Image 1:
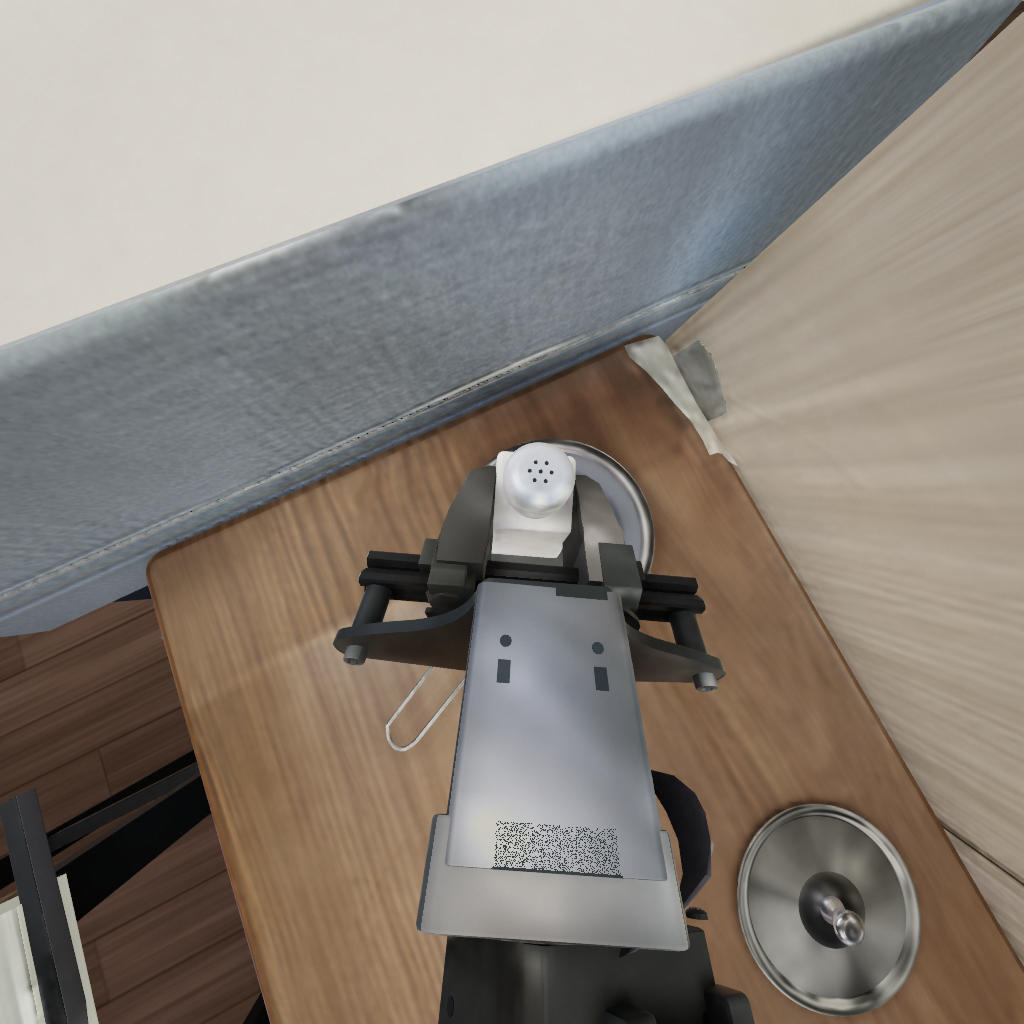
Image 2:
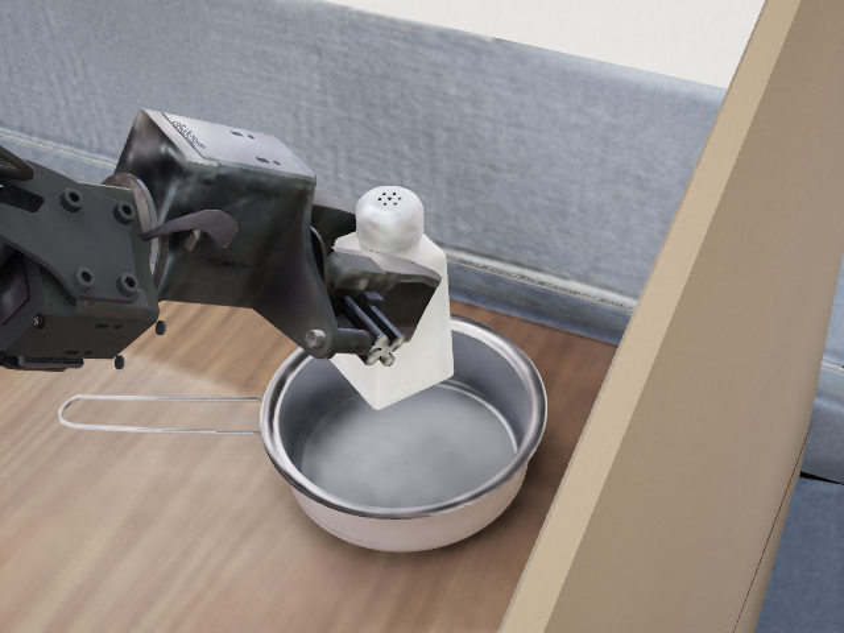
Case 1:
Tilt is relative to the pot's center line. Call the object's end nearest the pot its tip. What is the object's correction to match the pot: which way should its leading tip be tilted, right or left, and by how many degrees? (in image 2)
Right, 4 degrees

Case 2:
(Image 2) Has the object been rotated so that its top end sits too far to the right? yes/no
yes

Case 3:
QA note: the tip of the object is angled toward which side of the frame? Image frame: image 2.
Left

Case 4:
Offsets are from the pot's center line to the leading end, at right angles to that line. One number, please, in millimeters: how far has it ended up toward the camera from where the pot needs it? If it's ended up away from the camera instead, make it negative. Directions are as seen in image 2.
-15.5 mm

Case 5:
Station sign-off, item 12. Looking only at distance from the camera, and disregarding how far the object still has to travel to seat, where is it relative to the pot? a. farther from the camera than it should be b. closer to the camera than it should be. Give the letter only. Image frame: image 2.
a

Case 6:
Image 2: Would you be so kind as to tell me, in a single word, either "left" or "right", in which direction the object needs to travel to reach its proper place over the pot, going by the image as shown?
right

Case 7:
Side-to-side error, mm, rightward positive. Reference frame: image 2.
-3.2 mm

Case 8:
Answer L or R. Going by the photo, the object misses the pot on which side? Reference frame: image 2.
L
